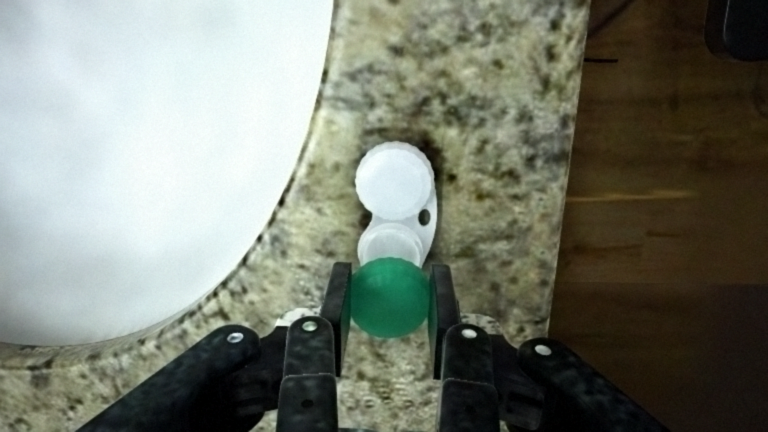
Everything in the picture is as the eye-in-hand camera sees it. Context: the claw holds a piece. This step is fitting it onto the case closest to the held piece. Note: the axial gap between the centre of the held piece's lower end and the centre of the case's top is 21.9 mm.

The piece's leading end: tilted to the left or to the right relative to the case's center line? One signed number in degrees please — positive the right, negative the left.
-5
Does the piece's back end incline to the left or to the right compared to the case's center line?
right
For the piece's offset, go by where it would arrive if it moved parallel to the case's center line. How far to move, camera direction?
4.1 mm toward the camera.
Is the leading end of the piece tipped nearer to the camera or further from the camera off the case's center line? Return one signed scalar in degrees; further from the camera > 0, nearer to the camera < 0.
-6
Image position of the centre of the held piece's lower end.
(388, 292)
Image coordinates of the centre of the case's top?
(391, 258)
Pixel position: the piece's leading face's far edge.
(386, 326)
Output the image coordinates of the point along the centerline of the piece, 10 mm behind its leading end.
(389, 309)
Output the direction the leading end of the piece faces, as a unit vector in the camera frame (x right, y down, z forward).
[-0.03, -0.43, 0.90]
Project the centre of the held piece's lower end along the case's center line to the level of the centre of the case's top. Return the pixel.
(390, 267)
